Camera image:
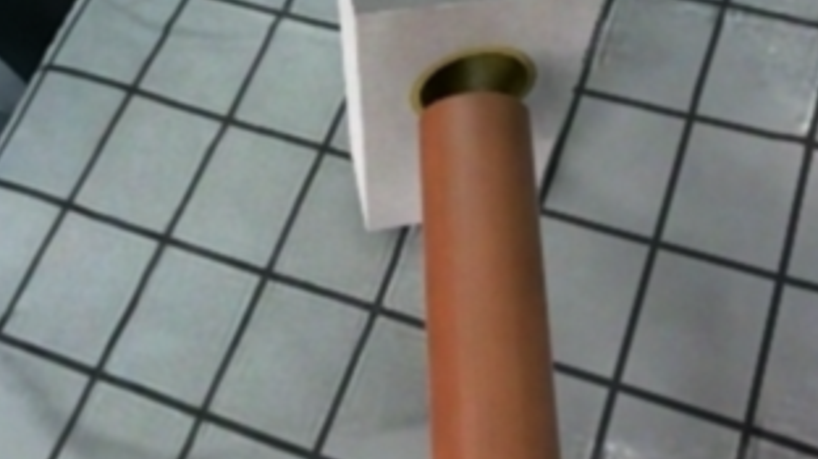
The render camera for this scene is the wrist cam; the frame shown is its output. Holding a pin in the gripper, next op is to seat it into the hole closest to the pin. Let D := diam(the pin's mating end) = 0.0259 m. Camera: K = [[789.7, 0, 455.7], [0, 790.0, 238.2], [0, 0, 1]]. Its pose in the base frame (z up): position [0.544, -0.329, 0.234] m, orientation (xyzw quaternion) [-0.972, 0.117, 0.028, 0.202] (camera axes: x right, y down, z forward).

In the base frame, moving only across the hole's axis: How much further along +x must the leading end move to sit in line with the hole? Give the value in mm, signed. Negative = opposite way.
1.9
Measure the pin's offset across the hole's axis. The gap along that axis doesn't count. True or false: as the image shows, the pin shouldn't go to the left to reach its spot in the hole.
True
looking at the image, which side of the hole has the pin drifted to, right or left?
left
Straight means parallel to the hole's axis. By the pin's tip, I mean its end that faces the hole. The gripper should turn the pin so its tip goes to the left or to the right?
So the tip goes to the left.
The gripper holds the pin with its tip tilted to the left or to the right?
The tip is tilted to the right.
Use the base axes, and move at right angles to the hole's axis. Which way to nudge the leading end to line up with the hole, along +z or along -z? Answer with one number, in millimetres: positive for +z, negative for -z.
-2.9
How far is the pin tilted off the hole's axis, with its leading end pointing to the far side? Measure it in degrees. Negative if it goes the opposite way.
-4
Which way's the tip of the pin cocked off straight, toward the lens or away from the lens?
Toward
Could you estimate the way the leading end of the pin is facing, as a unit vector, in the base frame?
[0.17, 0.98, 0.07]
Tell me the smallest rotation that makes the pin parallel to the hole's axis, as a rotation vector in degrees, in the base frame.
[-4, 0, 10]
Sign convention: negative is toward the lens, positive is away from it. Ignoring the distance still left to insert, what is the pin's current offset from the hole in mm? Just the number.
-3.0
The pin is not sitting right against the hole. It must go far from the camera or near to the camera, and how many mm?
Far from the camera, by 3.0 mm.
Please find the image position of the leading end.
(474, 116)
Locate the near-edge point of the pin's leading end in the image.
(465, 89)
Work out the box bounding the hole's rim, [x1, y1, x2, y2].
[419, 52, 527, 120]
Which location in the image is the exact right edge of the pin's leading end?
(530, 109)
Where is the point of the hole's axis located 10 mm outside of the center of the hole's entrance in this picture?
(483, 123)
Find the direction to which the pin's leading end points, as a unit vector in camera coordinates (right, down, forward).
[-0.05, -0.95, 0.32]
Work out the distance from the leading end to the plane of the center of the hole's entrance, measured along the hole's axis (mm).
9.3 mm
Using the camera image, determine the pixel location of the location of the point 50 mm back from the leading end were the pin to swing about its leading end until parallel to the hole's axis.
(529, 318)
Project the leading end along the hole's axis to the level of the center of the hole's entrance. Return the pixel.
(465, 83)
